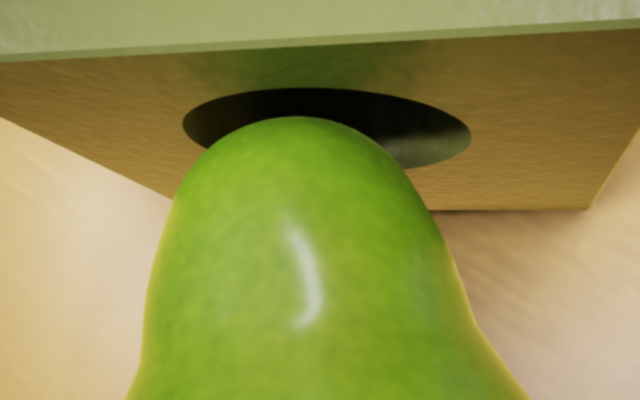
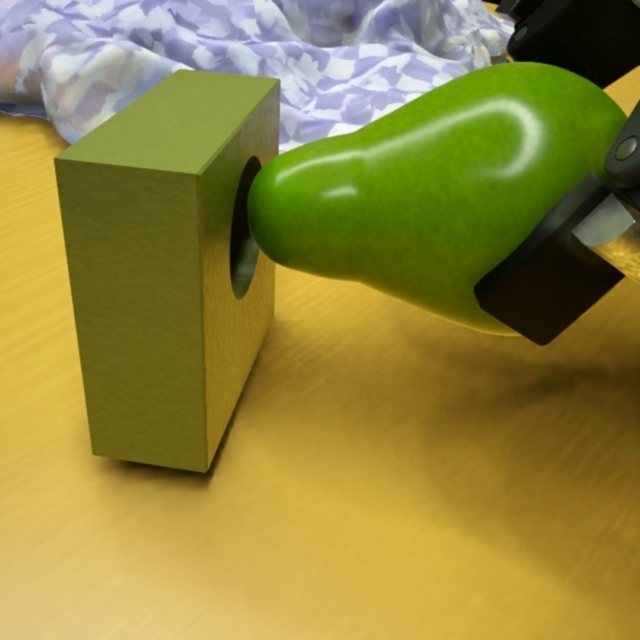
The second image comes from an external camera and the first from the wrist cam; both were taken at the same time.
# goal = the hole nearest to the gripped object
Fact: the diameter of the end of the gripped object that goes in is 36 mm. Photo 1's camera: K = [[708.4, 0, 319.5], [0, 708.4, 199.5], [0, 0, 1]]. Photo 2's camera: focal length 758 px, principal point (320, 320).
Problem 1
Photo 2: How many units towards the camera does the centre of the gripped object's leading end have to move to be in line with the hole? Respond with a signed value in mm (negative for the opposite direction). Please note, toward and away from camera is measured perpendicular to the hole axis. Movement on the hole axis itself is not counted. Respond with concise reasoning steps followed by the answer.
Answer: Photo 2: leading end at (248, 212), hole at (248, 228)
Photo 1: leading end at (280, 132), hole at (325, 139)
Let g be the gap along the axis, d the offset away from photo 2's camera, and s the offset downward in photo 2
s ≈ -4.0 mm
In photo 2 it looks -0.4 mm out along the axis: 0.98 g + 0.21 d = -0.4
In photo 1 it looks -5.7 mm across the axis (right is positive): 0.98 d - 0.19 s = -5.7
Solving: g = 1.0 mm, d = -6.6 mm
=> -6.6

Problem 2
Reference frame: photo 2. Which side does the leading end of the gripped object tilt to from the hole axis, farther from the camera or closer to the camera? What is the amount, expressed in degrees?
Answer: closer, 9°

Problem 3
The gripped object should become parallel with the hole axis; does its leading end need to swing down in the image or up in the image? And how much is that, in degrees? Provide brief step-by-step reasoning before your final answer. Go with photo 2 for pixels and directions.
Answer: Leading end at (248, 212)
50 mm back along its center line: (443, 206)
If it were straight, that would be at (445, 236)
The difference has a component of 30.6 px up in the image
At about 4.02 px/mm, that's 30.6 / 4.02 = 7.6 mm
Its tail end leans asin(7.6 / 50) = 9° that way, so its leading end points down in the image
=> up, 9°
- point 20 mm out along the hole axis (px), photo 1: (318, 290)
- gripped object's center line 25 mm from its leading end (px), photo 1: (306, 332)
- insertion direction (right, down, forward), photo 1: [0.05, -0.98, 0.20]
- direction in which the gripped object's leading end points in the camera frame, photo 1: [-0.14, -0.94, 0.31]
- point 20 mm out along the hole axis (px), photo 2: (323, 237)
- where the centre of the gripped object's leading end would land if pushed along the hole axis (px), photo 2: (244, 212)
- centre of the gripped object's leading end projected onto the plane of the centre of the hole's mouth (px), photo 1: (281, 125)
